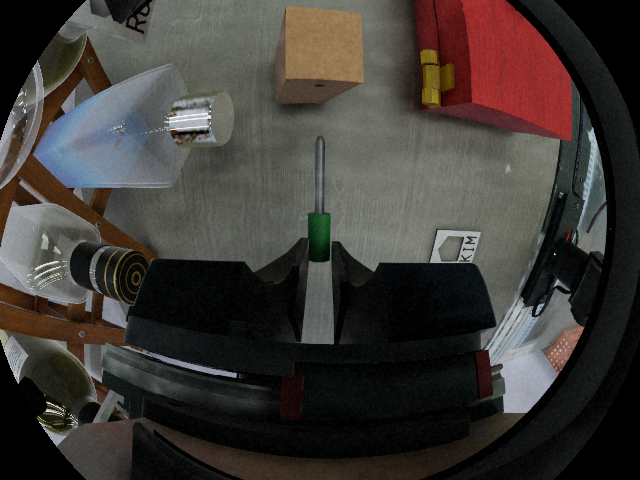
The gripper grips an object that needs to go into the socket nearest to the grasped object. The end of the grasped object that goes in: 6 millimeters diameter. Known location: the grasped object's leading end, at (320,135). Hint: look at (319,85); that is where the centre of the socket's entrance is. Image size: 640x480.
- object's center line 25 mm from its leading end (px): (319,175)
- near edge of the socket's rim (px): (319,84)
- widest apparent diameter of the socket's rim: 12 px
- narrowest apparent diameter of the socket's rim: 2 px
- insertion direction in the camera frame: [-0.01, -0.90, -0.43]
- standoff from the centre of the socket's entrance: 32.2 mm
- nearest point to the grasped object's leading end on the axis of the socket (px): (320,135)
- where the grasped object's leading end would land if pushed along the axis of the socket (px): (319,85)

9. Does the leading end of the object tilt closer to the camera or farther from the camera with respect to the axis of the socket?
farther

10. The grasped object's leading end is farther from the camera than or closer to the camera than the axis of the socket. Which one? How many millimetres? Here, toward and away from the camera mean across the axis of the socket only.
Can't tell exactly from this view: probably between 5.0 mm closer and 7.0 mm farther. A closer look or another angle would help.

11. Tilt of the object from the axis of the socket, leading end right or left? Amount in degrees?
1° right

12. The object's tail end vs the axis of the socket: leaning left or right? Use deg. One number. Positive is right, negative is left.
-1
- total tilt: 11°
